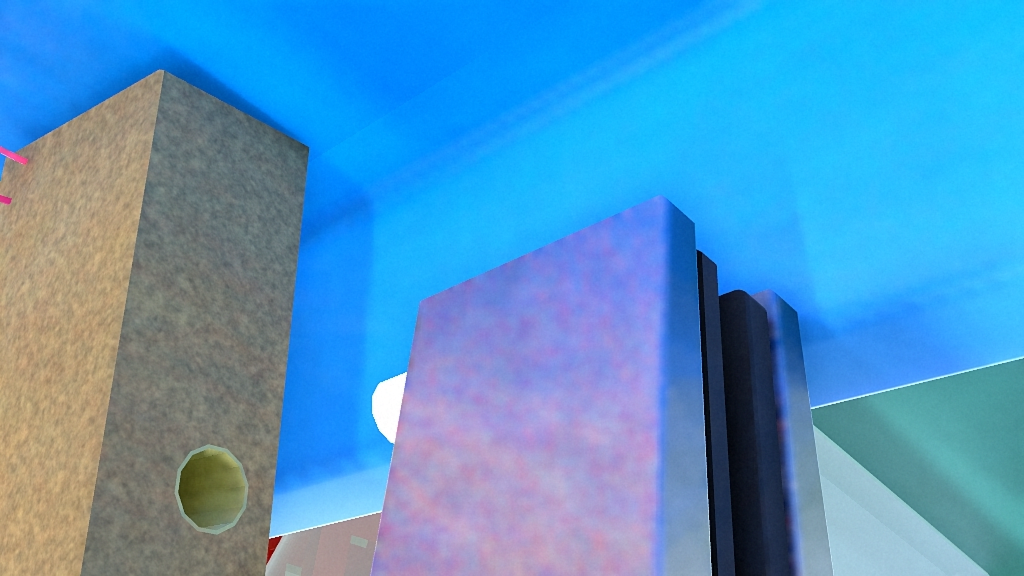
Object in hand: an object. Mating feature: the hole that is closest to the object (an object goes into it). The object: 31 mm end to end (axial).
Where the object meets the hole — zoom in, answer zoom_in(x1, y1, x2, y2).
zoom_in(80, 200, 450, 570)
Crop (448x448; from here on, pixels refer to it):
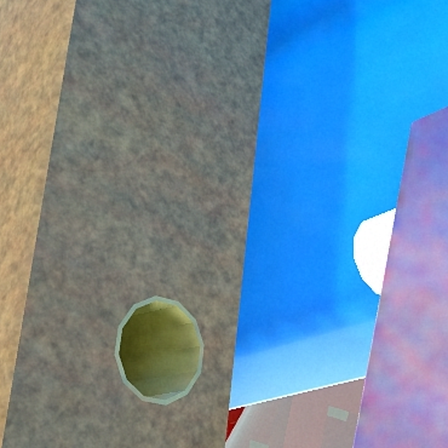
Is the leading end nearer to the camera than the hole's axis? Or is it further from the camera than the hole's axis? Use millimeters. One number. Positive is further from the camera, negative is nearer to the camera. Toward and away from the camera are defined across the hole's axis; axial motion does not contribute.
+3.8
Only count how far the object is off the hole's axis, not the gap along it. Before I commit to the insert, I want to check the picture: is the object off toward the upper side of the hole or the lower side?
It's off toward the upper side in the picture.
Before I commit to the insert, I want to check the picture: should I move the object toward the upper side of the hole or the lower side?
Move it toward the lower side in the picture.
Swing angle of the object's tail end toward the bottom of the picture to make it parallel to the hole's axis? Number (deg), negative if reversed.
+6.0
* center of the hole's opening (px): (160, 350)
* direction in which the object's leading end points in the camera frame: [-0.76, 0.32, 0.56]
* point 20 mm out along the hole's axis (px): (326, 318)
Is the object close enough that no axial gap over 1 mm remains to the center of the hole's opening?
no
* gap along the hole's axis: 23.3 mm
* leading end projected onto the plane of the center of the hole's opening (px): (189, 299)
